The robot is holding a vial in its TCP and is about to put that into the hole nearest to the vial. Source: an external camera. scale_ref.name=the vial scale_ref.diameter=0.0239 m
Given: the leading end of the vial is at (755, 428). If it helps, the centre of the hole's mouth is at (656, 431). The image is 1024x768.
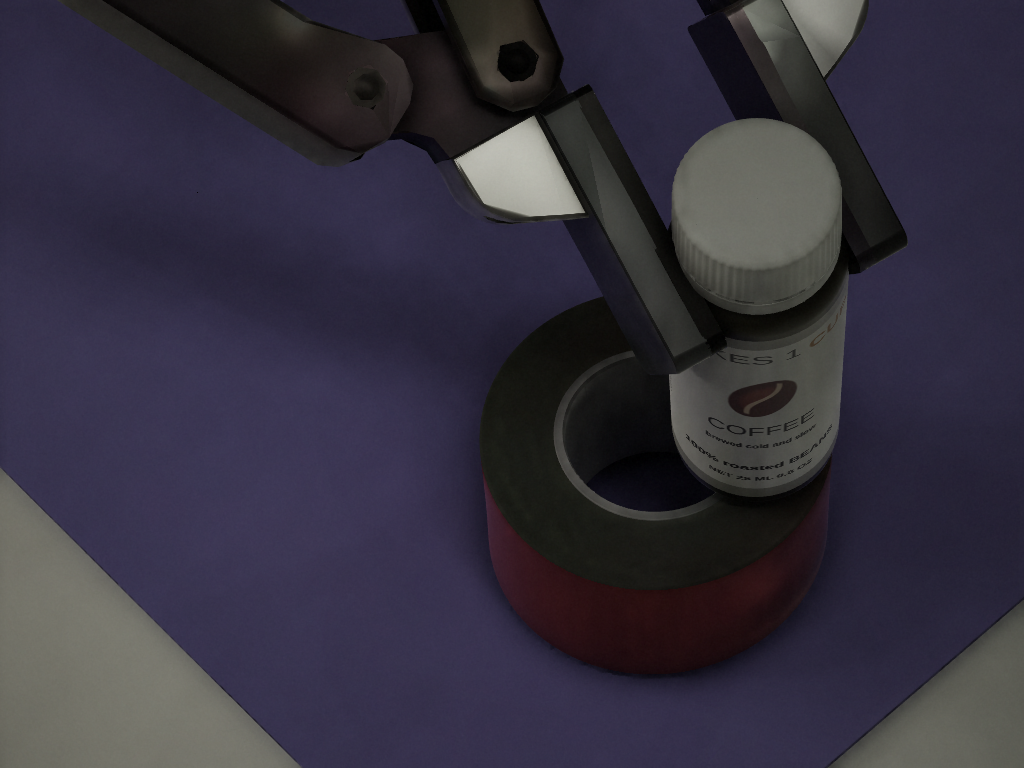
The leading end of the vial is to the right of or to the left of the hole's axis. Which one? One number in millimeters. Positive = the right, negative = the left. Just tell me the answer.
14

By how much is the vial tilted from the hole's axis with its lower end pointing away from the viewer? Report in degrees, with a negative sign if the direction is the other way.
11

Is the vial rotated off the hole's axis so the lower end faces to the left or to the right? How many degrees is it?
right, 1°

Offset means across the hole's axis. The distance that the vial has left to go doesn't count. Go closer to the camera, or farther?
Farther.

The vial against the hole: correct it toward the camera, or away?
away
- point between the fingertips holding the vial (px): (776, 309)
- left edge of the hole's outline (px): (563, 431)
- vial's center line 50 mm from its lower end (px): (755, 285)
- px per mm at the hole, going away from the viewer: 5.8
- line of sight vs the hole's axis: 33°
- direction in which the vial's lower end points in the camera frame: [0.06, 0.39, 0.92]
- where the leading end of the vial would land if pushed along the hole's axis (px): (754, 444)
